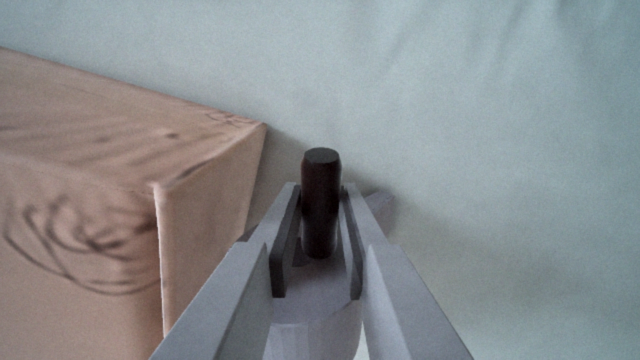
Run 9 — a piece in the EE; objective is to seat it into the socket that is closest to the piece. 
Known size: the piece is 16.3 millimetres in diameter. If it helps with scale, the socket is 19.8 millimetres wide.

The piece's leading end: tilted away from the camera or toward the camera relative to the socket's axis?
Away
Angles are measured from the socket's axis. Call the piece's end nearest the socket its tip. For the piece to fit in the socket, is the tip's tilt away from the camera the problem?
Yes
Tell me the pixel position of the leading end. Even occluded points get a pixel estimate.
[319, 244]
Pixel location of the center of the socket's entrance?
[297, 250]
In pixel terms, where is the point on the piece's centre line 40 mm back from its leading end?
[321, 172]
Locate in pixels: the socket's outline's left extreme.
[276, 251]
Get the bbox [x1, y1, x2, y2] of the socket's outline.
[276, 237, 318, 267]
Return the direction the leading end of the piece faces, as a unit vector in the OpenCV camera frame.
[-0.02, 0.83, 0.56]
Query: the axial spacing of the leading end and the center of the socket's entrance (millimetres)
3.9 mm
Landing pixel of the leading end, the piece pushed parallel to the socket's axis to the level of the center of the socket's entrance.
[319, 250]
